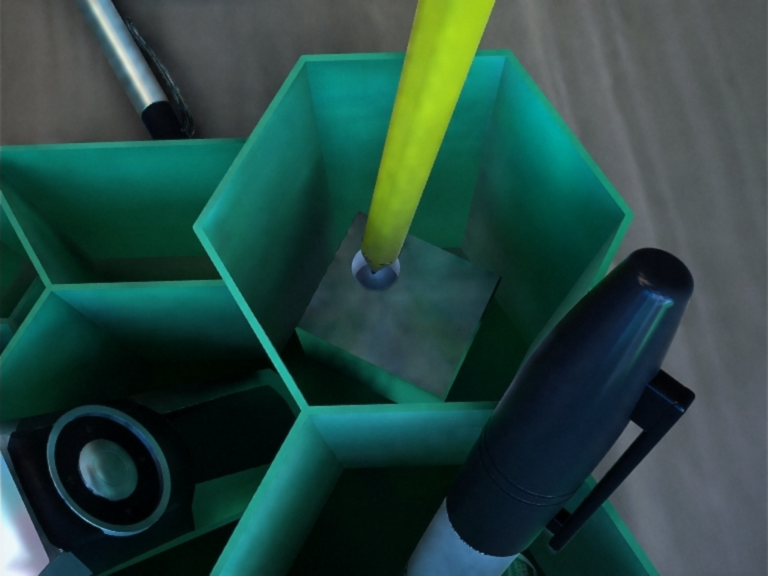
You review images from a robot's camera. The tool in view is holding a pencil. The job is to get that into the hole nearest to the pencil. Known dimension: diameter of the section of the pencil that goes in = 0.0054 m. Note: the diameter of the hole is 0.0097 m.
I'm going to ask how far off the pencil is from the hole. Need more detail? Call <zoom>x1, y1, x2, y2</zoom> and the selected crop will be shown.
<zoom>310, 220, 420, 330</zoom>
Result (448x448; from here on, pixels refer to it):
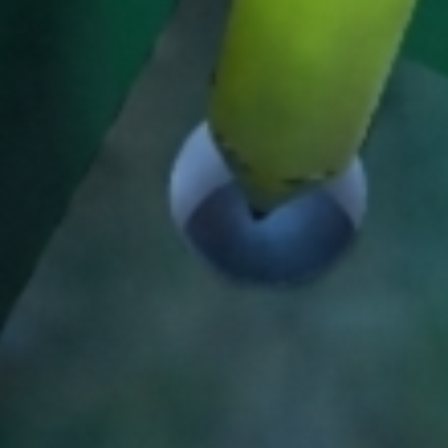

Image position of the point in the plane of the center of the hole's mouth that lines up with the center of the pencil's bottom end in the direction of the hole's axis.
[258, 222]

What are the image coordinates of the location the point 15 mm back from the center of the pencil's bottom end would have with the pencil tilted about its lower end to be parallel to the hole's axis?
[254, 114]

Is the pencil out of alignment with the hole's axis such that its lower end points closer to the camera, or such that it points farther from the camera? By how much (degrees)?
1° farther

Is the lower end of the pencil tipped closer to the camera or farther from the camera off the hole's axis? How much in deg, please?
1° farther

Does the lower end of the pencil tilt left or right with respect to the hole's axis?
Left

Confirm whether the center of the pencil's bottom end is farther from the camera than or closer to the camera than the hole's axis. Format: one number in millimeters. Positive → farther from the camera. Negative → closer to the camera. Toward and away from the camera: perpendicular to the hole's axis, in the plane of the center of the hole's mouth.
-1.6

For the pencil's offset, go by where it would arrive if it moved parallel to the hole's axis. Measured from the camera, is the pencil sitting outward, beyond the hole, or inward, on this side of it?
Inward

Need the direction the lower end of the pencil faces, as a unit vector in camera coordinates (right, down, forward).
[-0.10, 0.27, 0.96]

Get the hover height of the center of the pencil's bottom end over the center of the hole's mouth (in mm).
1.2

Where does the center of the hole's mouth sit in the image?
[268, 192]

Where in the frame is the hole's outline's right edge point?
[366, 189]

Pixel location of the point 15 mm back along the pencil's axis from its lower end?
[287, 119]

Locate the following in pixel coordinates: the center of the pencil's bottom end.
[257, 215]

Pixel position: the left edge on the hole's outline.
[169, 194]
